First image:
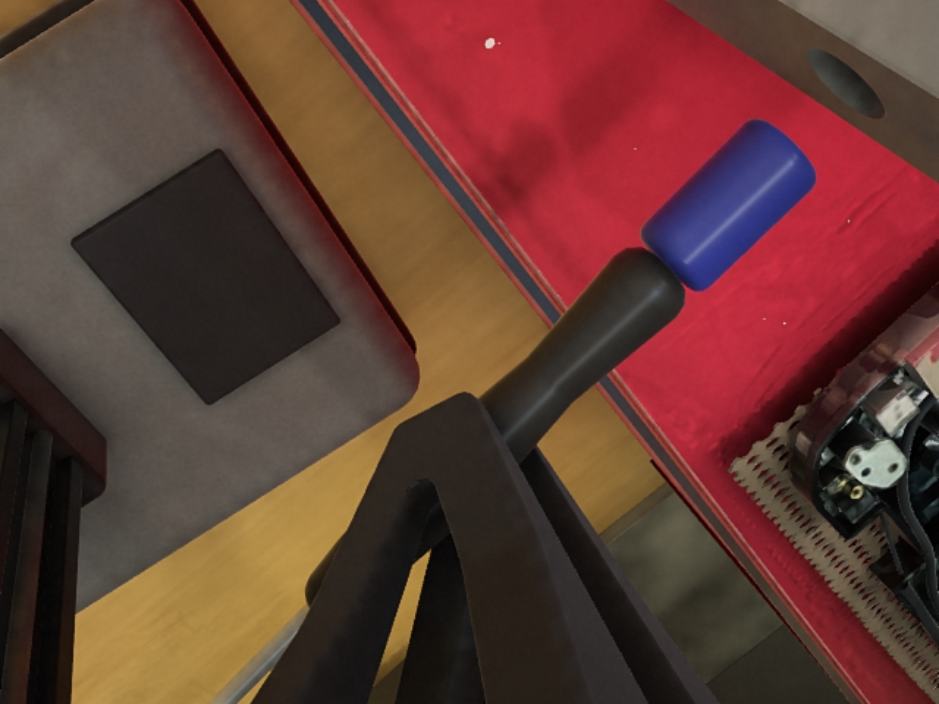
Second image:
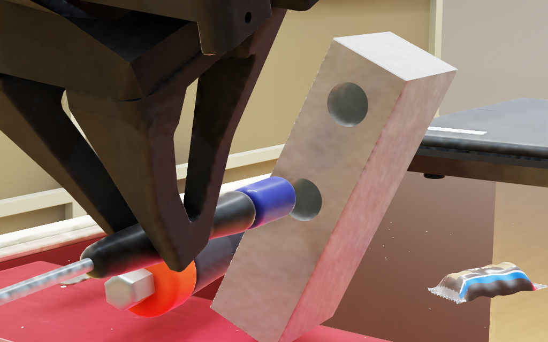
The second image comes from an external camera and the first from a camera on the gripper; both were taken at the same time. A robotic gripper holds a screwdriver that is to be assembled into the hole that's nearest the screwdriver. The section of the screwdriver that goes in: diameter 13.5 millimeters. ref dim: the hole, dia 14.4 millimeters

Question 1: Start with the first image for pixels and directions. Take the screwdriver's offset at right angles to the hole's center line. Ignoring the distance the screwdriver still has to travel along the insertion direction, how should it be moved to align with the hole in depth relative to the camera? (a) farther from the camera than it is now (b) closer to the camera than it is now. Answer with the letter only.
a
